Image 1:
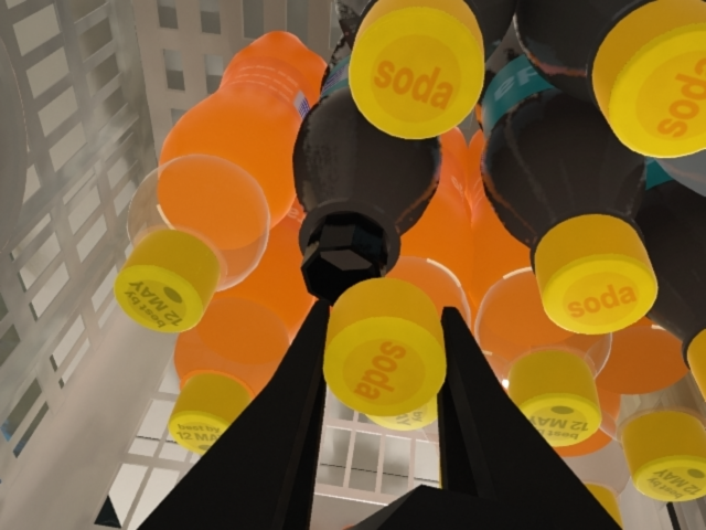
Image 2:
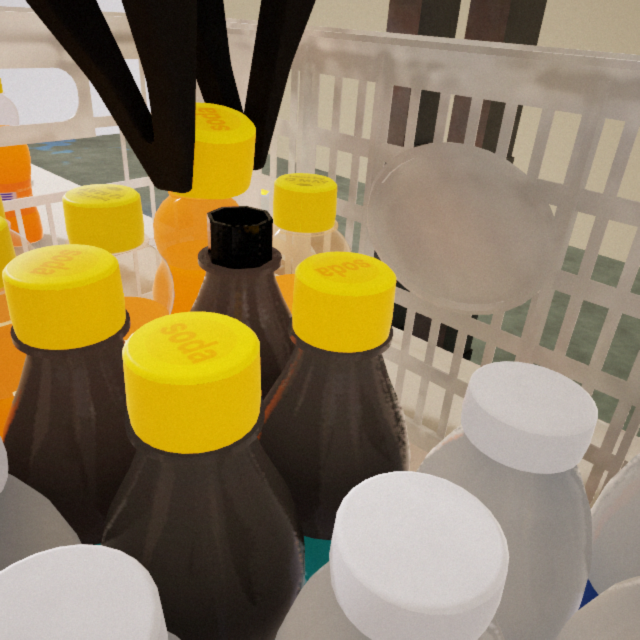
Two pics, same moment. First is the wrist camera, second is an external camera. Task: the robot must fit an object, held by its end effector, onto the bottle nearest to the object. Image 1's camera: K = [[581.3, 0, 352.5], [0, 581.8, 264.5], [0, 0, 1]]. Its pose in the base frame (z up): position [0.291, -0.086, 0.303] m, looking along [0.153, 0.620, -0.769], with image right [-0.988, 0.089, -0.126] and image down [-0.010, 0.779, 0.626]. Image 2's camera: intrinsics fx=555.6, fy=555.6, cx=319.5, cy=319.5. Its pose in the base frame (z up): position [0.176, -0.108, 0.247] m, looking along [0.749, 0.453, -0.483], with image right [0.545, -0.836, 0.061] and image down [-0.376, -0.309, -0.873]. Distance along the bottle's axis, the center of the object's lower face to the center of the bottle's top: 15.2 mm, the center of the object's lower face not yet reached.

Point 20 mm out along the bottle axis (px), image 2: (239, 157)
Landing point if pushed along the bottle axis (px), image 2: (208, 222)
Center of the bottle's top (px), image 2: (239, 215)
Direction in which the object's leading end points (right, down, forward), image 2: [-0.18, 0.75, 0.64]
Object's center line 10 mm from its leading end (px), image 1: (384, 349)
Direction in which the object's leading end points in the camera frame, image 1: [0.04, -0.45, 0.89]
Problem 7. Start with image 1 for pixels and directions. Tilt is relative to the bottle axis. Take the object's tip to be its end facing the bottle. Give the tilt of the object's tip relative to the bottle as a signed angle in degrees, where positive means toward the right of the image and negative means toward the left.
-3.1°
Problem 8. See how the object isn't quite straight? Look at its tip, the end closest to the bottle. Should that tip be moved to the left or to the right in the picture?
Right
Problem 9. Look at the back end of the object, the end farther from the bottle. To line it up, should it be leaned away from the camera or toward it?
Away
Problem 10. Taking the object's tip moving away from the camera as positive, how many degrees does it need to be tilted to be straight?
-12.9°
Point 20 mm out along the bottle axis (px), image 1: (330, 331)
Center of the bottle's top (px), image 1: (342, 278)
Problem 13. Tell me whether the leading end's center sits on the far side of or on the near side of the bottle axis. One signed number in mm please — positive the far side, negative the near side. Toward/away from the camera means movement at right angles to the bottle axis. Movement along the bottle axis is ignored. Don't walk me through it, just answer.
0.1
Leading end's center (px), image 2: (206, 177)
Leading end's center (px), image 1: (384, 326)
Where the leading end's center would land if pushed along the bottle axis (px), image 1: (388, 286)
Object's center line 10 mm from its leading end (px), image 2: (208, 147)
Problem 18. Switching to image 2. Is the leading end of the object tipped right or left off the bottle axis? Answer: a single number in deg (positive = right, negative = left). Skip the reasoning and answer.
-5.1
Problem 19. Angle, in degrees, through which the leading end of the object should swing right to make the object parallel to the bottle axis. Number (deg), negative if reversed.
5.1
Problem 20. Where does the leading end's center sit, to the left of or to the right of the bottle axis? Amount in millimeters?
10.4 mm left
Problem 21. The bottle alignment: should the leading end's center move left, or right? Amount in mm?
10.4 mm right
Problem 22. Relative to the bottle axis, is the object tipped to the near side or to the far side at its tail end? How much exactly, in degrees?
12.3° to the near side
